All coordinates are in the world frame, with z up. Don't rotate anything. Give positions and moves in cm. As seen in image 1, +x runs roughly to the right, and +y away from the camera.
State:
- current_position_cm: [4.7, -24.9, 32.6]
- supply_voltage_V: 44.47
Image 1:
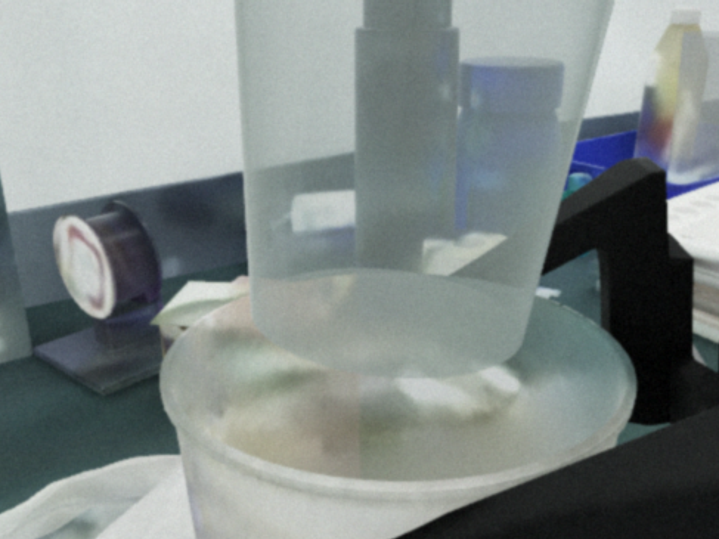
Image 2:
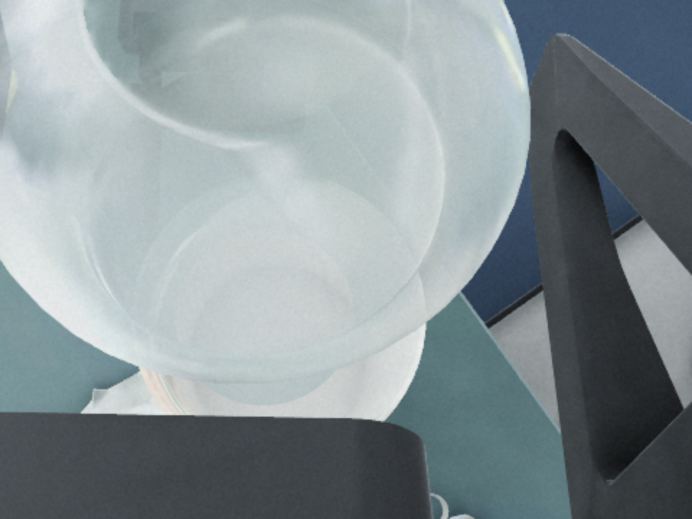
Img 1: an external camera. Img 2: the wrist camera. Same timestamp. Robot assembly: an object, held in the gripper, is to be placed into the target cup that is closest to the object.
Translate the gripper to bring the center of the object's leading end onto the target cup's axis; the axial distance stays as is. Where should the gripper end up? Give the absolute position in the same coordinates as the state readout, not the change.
[4.8, -25.3, 32.6]
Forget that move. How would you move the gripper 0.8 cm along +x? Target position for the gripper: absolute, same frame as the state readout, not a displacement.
[5.5, -24.9, 32.6]
